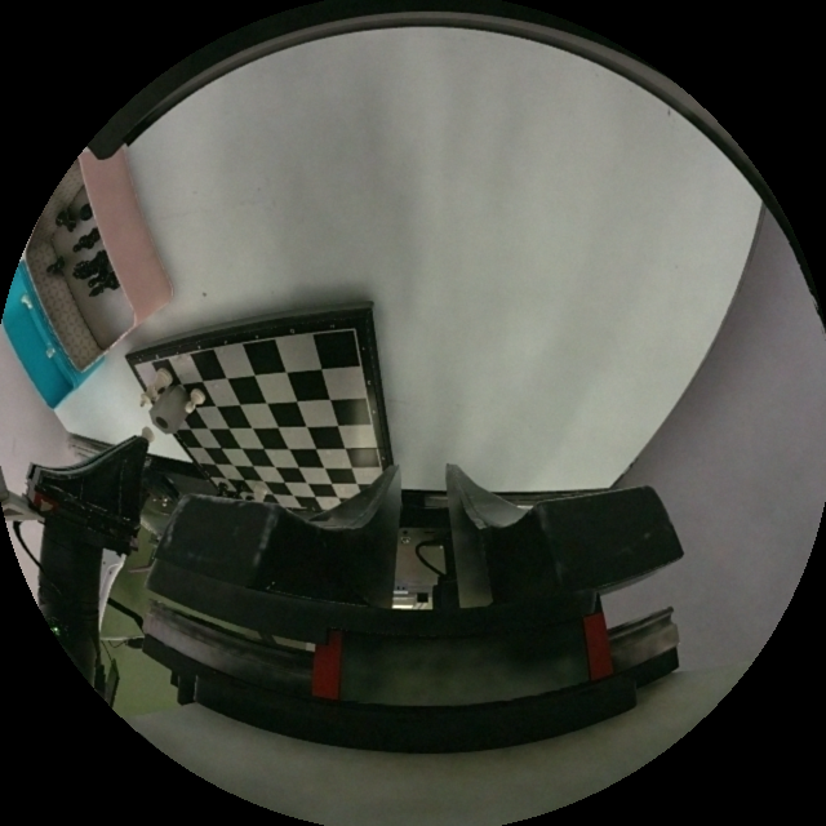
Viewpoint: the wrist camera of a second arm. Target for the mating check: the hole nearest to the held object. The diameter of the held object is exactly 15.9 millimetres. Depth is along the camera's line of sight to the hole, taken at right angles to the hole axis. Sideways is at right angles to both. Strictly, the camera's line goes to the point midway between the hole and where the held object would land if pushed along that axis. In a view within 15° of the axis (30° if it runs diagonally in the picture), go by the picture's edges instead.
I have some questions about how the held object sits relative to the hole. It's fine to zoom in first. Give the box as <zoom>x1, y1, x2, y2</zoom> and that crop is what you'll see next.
<zoom>80, 390, 210, 520</zoom>
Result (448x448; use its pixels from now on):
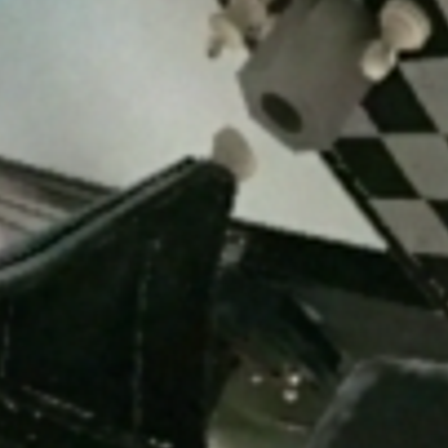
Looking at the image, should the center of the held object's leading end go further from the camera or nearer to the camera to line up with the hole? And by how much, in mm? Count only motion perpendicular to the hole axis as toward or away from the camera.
Can't tell exactly from this view: probably between 5.0 mm nearer and 7.0 mm further. A closer look or another angle would help.
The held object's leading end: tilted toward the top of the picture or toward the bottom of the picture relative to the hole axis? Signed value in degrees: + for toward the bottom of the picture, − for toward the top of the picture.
+17
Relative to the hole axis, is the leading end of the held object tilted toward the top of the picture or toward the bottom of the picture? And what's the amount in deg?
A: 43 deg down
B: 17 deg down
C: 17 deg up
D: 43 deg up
B
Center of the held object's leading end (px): [239, 150]
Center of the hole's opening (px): [281, 113]
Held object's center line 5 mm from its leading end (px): [227, 159]
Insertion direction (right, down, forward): [0.00, -0.67, 0.74]
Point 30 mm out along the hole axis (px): [229, 190]
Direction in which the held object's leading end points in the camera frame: [0.12, -0.45, 0.89]
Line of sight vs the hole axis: 63 deg
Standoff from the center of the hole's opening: 18.1 mm
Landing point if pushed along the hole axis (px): [271, 104]
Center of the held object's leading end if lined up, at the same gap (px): [250, 158]
